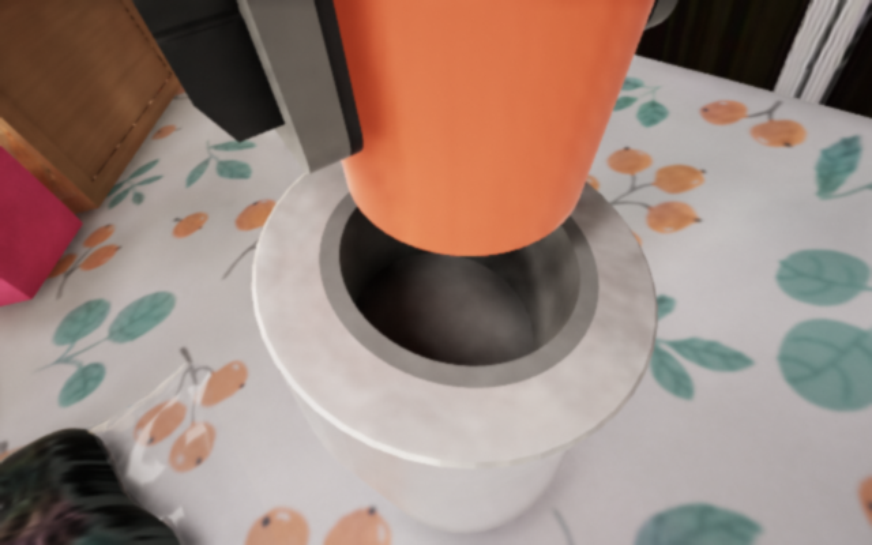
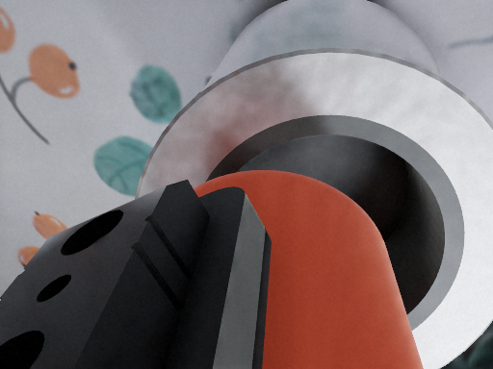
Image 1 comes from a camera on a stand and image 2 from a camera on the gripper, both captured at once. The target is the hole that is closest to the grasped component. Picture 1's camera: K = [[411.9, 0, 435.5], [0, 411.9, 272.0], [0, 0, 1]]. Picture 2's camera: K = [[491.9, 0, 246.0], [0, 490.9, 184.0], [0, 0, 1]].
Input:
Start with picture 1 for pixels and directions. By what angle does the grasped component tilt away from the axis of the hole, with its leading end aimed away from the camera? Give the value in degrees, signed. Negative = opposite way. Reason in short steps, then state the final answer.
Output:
If it were straight, the grasped component would be seen about 50° from end-on
It's seen about 48° from end-on
Its rear end leans 50 - 48 = 2° toward the camera, so its leading end points away from the camera
Answer: 2
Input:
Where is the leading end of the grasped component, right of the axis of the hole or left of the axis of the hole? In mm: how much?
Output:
Left, 3.5 mm
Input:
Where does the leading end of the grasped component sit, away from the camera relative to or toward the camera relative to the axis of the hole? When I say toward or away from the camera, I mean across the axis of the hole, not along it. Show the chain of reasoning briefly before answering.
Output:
Picture 1: leading end at (462, 166), hole at (461, 251)
Picture 2: leading end at (263, 276), hole at (322, 248)
Let g be the gap along the axis, d the offset away from picture 1's camera, and s the offset to the right in picture 1
s ≈ -3.5 mm
In picture 1 it looks 15.9 mm out along the axis: 0.63 g + 0.78 d + 0.03 s = 15.9
In picture 2 it looks 3.8 mm out along the axis: 0.46 g - 0.41 d - 0.79 s = 3.8
Solving: g = 11.9 mm, d = 10.9 mm
Answer: Away
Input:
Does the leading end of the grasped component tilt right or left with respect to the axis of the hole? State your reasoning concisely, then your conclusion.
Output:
Leading end at (462, 166)
20 mm back along its center line: (466, 64)
If it were straight, that would be at (482, 64)
The difference has a component of 15.2 px left
At about 6.59 px/mm, that's 15.2 / 6.59 = 2.3 mm
Its rear end leans asin(2.3 / 20) = 7° that way, so its leading end points right
Answer: Right
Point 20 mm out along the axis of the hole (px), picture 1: (480, 175)
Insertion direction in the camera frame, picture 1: [-0.10, 0.57, 0.82]
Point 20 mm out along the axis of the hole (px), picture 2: (329, 304)
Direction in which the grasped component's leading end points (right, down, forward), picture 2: [0.08, -0.45, 0.89]
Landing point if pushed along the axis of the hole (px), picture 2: (266, 246)
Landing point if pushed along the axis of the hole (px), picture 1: (453, 209)
